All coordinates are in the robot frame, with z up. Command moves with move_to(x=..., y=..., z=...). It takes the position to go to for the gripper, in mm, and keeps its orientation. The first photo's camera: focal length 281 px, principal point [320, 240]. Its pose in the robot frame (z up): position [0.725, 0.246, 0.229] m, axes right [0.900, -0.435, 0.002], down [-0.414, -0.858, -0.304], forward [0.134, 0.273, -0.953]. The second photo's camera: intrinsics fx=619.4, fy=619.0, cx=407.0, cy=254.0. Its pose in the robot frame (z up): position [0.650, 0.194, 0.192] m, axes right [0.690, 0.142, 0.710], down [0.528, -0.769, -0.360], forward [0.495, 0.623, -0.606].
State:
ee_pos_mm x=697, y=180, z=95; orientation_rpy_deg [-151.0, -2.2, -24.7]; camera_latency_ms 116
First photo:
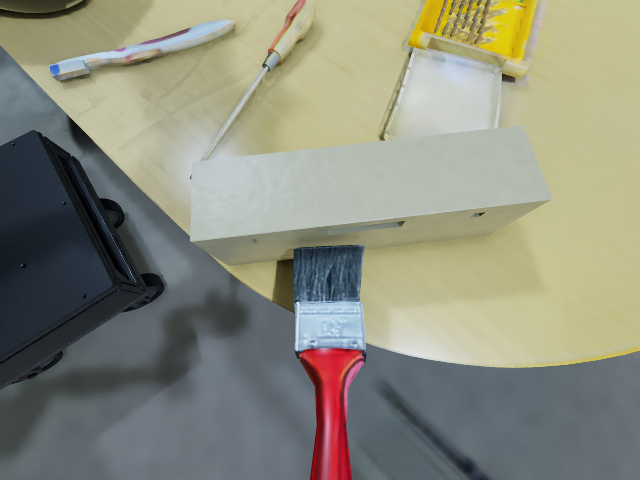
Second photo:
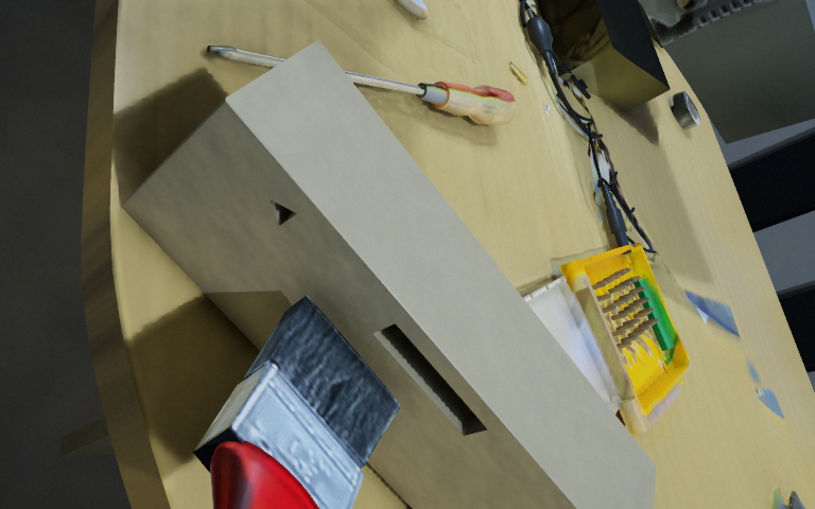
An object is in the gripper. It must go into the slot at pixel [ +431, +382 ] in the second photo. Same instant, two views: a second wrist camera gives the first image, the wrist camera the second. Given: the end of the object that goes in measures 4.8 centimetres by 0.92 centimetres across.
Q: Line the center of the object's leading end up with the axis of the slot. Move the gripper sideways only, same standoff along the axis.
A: move_to(x=720, y=172, z=110)

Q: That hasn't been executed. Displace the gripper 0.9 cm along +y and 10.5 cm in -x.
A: move_to(x=592, y=189, z=95)
